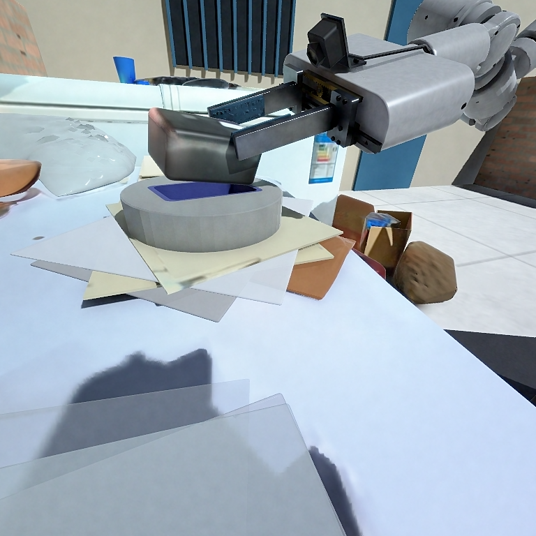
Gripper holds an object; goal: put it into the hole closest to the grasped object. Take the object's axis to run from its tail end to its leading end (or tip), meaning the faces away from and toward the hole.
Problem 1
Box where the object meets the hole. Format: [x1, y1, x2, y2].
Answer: [90, 20, 280, 210]
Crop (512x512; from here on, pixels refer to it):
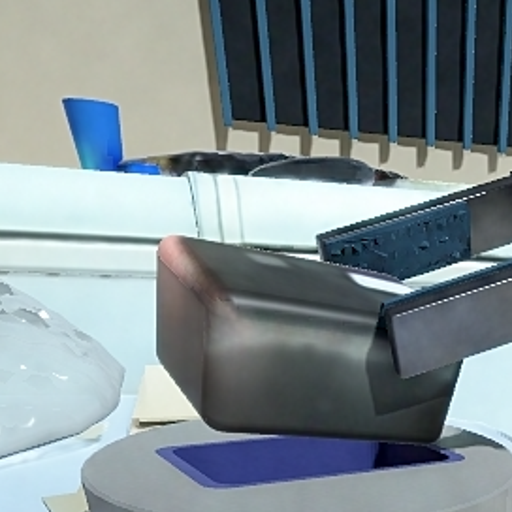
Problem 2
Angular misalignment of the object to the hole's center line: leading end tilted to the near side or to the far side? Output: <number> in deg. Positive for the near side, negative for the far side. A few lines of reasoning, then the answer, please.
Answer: If it were straight, the object would be seen about 79° from end-on
It's seen about 66° from end-on
Its tail end leans 79 - 66 = 13° to the near side, so its leading end points to the far side
Answer: -13
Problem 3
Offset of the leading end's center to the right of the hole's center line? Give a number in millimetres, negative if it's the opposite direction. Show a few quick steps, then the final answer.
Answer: Leading end at (303, 409), hole at (313, 454)
Gap along the axis ≈ 15.5 mm
Pushed straight in, it lands at (307, 456)
Its miss has a component of 5.9 px left
Scale that way ≈ 2.92 px/mm
Offset = 5.9 / 2.92 = 2.0 mm
Answer: -2.0
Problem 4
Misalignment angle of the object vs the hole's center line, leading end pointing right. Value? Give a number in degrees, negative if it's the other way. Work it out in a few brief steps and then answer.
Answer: Leading end at (303, 409)
30 mm back along its center line: (318, 318)
If it were straight, that would be at (295, 309)
The difference has a component of 22.0 px right
At about 3.29 px/mm, that's 22.0 / 3.29 = 6.7 mm
Its tail end leans asin(6.7 / 30) = 13° that way, so its leading end points left
Answer: -13
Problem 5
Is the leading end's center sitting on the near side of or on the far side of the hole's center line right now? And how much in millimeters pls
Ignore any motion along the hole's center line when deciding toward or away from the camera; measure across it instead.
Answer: Can't tell exactly from this view: somewhere between 7.0 mm to the near side and 4.0 mm to the far side. I'd look again from closer, or from another side.
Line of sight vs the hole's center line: 75°
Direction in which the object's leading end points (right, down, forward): [-0.31, 0.71, 0.63]
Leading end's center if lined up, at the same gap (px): (309, 408)
